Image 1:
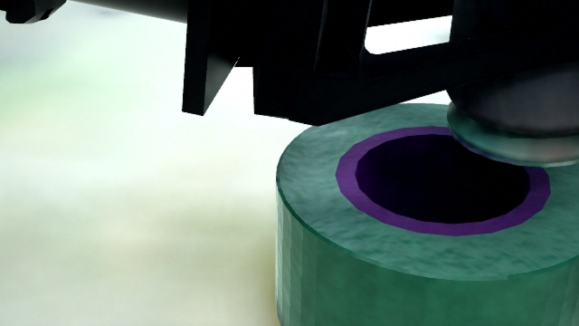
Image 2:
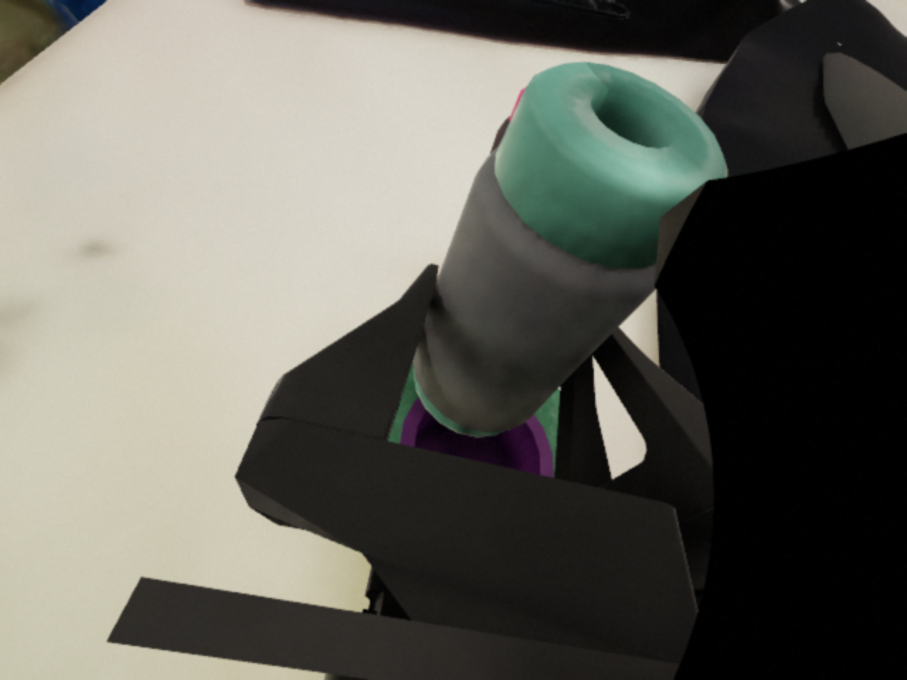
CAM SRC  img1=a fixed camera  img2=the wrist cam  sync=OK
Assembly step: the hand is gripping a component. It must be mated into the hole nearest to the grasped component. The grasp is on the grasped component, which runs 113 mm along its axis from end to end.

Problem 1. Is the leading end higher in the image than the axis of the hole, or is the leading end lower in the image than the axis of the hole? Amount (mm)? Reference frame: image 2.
25.0 mm higher
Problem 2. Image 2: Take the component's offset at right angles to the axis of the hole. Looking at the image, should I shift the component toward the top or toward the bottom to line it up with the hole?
Shift it toward the bottom of the image.
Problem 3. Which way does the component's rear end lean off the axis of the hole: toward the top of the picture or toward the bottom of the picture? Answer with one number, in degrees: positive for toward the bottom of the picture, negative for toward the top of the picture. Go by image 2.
+1
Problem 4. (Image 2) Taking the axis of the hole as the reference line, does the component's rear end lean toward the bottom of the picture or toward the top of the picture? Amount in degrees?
1° down
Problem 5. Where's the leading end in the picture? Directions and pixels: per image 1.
[527, 126]
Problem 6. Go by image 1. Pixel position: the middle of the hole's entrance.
[442, 175]
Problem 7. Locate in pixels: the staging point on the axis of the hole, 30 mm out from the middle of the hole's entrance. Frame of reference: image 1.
[453, 86]
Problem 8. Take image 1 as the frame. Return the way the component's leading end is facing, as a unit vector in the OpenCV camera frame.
[0.01, 0.86, 0.51]
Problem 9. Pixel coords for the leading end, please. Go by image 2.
[471, 378]
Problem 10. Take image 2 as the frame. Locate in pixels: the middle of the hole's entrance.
[478, 450]
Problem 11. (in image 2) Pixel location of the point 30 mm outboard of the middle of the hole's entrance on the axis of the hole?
[501, 426]
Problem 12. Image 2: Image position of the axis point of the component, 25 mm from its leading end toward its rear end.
[489, 350]
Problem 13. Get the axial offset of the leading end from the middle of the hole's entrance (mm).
14.5
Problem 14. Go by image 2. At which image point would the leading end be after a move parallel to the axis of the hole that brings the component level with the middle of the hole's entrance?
[463, 392]
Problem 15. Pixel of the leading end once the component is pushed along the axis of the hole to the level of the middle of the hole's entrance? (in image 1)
[520, 167]
